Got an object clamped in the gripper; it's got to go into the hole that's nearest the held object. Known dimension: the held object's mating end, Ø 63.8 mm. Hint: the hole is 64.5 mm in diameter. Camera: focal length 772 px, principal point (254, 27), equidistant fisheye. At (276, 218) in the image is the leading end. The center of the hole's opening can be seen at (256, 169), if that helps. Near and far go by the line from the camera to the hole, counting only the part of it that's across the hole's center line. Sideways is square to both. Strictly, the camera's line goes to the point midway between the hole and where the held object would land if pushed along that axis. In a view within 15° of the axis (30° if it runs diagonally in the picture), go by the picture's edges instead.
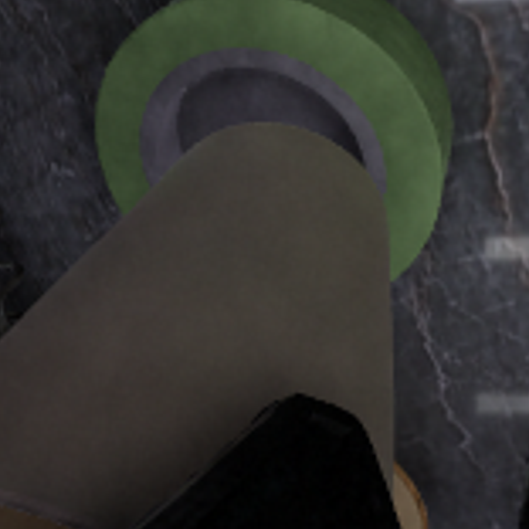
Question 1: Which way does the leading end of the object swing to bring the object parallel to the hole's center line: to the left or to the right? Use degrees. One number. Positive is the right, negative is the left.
4.2
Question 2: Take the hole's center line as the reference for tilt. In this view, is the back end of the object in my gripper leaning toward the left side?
No
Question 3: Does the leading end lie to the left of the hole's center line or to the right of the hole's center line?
Right
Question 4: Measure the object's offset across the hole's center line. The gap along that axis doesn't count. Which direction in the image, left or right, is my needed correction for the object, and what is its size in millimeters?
Left, 11.8 mm
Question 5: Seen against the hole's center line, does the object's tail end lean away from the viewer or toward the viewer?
Toward
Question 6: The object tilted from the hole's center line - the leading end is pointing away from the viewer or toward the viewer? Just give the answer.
Away
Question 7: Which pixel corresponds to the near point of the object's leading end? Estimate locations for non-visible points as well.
(327, 135)
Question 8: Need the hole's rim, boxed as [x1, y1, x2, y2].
[156, 67, 365, 259]
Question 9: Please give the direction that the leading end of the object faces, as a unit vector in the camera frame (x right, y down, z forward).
[0.23, -0.33, 0.91]
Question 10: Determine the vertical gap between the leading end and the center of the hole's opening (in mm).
18.0
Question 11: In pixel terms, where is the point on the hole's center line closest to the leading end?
(236, 201)
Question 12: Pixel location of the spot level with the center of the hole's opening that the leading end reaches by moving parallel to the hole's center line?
(294, 185)
